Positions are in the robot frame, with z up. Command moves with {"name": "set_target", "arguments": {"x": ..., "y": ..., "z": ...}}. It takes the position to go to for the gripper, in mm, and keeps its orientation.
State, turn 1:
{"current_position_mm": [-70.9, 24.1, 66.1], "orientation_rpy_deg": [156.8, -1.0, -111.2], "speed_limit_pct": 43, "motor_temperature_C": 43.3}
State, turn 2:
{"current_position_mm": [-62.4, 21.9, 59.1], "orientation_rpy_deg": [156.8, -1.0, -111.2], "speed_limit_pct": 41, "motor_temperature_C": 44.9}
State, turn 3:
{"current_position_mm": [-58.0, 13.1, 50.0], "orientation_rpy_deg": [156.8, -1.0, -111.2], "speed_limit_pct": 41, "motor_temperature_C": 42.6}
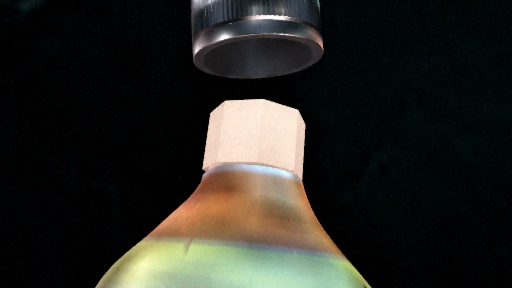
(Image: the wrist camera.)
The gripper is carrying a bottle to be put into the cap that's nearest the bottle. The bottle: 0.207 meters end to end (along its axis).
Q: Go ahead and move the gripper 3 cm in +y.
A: {"name": "set_target", "arguments": {"x": -58.0, "y": 43.1, "z": 50.0}}
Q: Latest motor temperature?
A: 42.6 C
